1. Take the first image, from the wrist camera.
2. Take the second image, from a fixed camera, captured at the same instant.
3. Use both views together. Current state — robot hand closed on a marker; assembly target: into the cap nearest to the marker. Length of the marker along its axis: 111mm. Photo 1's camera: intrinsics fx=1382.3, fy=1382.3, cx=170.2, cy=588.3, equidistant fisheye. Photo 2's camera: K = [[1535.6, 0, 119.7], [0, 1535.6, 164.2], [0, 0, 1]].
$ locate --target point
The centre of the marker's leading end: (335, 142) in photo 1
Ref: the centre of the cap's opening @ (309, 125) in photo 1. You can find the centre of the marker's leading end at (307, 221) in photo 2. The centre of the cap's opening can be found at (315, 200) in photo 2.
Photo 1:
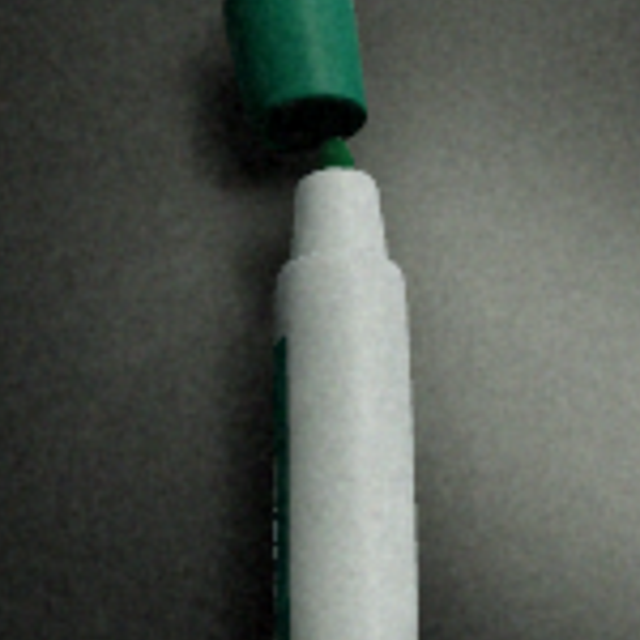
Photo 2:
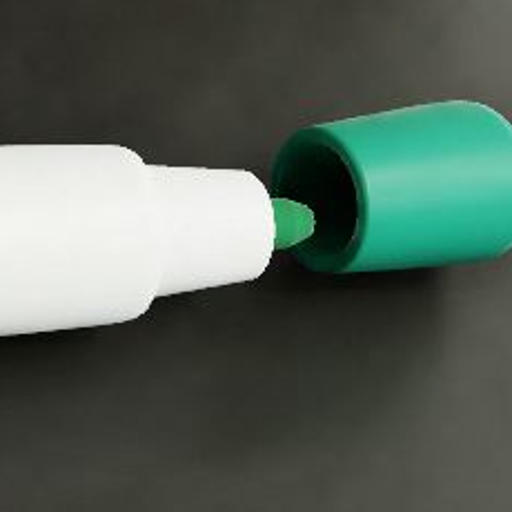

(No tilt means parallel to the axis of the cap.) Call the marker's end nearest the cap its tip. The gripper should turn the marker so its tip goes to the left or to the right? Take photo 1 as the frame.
So the tip goes to the left.
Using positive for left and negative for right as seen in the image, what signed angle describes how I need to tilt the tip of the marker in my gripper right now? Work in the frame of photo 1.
6°
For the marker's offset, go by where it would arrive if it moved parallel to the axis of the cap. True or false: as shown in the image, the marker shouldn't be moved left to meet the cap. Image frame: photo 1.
False
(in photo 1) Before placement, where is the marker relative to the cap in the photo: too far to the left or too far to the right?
It's too far to the right.
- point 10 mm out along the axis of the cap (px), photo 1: (318, 186)
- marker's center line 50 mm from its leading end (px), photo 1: (344, 483)
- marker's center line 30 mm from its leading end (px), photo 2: (39, 238)
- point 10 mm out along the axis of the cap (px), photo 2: (238, 210)
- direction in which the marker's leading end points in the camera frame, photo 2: [0.91, -0.04, 0.42]
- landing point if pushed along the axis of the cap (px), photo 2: (332, 218)
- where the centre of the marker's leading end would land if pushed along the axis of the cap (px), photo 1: (332, 123)
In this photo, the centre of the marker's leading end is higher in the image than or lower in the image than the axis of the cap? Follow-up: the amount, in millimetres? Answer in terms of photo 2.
lower, 2.0 mm
